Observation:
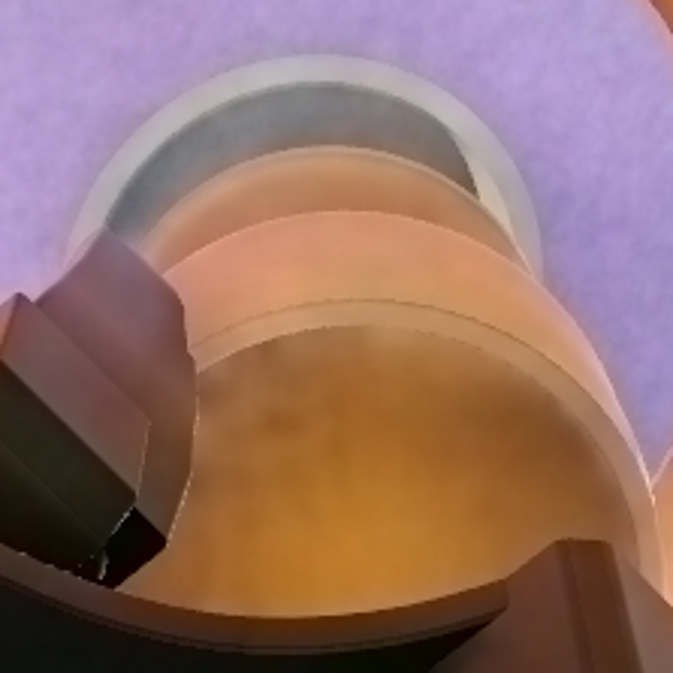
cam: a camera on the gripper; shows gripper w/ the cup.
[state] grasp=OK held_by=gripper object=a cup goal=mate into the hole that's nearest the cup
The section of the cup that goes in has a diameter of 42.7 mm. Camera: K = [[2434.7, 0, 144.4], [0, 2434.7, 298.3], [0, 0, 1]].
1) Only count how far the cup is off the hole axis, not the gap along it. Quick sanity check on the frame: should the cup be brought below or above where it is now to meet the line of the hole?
Above

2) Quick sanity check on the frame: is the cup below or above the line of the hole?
Below

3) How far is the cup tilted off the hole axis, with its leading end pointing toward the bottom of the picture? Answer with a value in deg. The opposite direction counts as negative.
1.3

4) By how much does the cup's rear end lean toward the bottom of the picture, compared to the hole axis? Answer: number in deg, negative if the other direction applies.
-1.3

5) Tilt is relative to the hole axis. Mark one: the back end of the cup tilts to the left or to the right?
left

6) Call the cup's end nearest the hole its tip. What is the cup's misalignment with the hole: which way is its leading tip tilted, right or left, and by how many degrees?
Right, 11.6 degrees
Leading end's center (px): (326,360)
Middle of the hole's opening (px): (304,298)
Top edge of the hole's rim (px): (309,81)
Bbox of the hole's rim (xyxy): [86, 83, 517, 502]
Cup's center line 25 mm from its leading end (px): (338,450)
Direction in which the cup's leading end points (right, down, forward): [0.03, -0.29, 0.96]
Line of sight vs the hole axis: 22.6°
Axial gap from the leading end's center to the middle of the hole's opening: 11 mm
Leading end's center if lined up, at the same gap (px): (330,331)
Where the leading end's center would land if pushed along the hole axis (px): (301,325)
